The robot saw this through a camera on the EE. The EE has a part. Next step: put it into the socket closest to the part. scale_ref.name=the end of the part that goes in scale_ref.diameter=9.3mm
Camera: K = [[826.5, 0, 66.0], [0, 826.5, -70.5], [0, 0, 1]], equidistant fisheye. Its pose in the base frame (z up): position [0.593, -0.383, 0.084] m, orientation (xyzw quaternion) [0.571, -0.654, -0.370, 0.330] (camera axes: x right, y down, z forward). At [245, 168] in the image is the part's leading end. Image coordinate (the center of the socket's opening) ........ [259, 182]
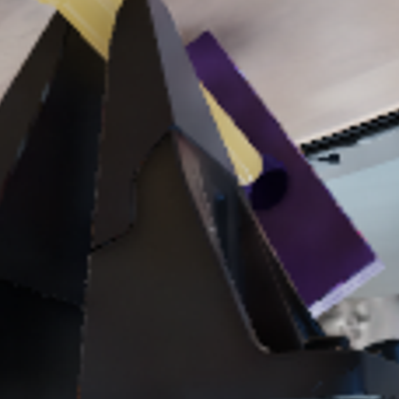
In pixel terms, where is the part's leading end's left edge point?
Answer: [226, 172]

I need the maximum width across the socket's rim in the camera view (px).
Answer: 59

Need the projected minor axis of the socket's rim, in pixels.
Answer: 55

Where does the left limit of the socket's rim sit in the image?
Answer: [231, 186]

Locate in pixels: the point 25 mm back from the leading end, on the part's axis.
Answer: [205, 125]

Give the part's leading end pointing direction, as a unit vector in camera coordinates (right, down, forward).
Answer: [0.50, 0.58, 0.64]

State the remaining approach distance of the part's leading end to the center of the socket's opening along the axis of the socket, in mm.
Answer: Unclear from this far: about 3 to 24 mm. A closer look would settle it.

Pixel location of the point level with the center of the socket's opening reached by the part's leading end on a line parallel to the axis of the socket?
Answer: [251, 174]

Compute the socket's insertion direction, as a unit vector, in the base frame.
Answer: [-0.95, -0.31, 0.00]

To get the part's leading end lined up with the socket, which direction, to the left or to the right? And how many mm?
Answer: 2 mm right

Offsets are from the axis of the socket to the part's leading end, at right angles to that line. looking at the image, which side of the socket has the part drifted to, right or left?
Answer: left

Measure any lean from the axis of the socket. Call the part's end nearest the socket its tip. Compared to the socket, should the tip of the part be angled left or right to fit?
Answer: Left.

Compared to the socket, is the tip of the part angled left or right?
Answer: Right.

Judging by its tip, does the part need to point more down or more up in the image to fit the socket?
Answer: up

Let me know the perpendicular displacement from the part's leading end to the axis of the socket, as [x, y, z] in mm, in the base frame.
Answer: [0.6, -1.7, 2.3]

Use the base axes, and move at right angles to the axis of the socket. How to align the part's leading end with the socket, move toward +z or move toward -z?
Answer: +z

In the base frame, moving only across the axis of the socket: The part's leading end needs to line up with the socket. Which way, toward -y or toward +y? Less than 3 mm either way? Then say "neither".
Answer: neither

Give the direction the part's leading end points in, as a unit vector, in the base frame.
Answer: [-0.91, -0.38, 0.18]

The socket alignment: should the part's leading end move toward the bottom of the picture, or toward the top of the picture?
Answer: Down

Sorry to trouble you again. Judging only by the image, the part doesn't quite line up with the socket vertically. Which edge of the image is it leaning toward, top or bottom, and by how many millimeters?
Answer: Top, 2 mm

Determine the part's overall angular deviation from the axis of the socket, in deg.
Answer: 11.3
